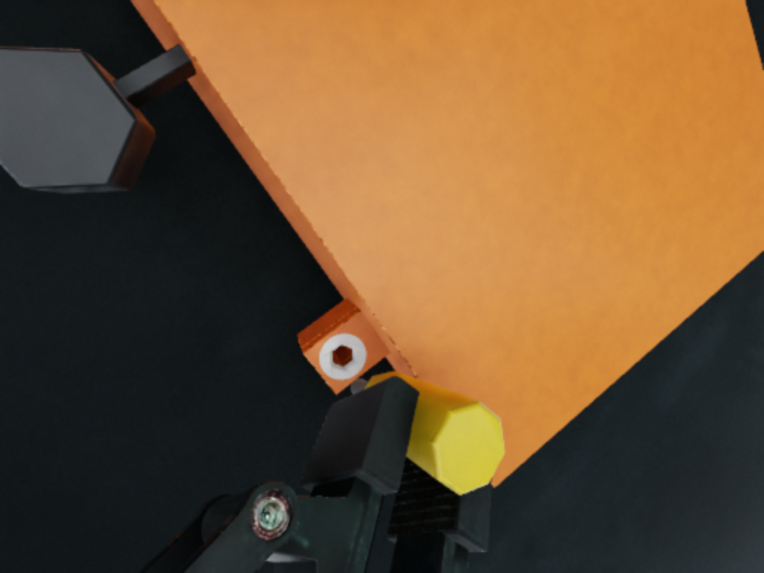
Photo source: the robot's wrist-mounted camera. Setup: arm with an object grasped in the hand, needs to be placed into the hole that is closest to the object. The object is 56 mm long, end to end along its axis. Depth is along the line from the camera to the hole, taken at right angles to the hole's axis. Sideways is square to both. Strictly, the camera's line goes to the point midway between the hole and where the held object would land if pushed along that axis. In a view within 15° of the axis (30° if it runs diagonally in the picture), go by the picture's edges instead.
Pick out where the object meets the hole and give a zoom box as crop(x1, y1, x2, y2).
crop(270, 300, 420, 450)
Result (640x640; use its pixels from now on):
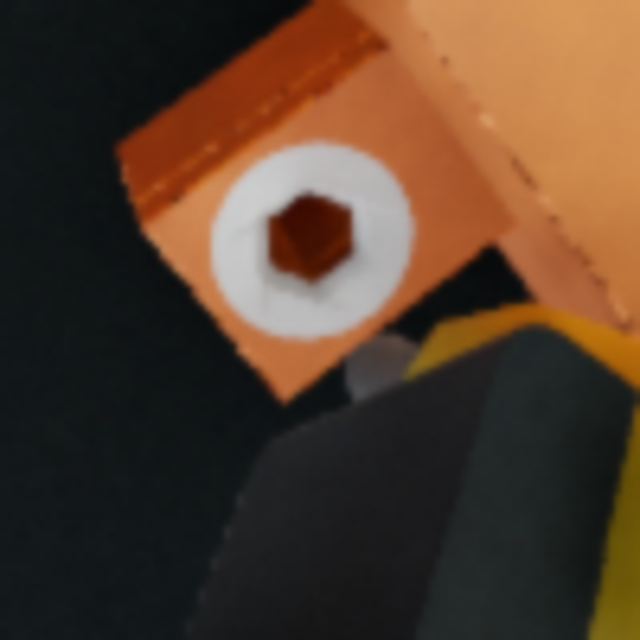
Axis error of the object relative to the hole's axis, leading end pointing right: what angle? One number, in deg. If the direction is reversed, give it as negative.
-12
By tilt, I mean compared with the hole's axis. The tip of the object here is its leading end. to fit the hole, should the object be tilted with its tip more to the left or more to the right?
right
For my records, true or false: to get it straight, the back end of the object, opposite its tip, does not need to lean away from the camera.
False
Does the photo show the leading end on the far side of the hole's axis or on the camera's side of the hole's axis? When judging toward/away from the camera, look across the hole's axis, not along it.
Far side
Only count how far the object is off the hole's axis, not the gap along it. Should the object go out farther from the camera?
No
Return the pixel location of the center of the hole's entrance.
(313, 241)
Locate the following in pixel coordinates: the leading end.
(361, 360)
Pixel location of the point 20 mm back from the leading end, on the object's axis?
(481, 424)
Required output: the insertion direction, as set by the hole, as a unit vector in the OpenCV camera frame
[-0.29, -0.15, 0.94]
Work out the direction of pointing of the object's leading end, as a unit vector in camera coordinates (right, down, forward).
[-0.40, 0.04, 0.91]
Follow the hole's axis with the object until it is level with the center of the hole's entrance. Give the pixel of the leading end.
(327, 302)
